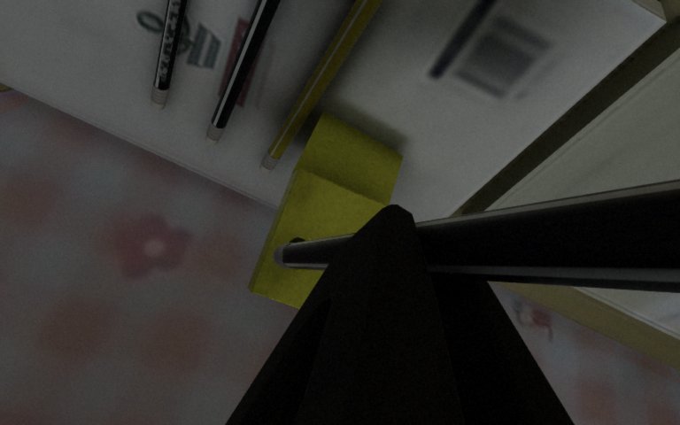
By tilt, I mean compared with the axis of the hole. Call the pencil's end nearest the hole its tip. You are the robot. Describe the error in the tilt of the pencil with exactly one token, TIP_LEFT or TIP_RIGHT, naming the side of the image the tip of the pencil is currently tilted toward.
TIP_LEFT
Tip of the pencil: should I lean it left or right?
Right.
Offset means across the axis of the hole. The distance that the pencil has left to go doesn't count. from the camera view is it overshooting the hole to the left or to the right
to the left
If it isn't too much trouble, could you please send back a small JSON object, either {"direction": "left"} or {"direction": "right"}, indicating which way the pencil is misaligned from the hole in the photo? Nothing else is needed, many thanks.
{"direction": "left"}
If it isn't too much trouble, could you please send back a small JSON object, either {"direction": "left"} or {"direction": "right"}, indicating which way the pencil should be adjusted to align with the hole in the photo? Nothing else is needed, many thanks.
{"direction": "right"}
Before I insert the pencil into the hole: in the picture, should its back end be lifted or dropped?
Dropped
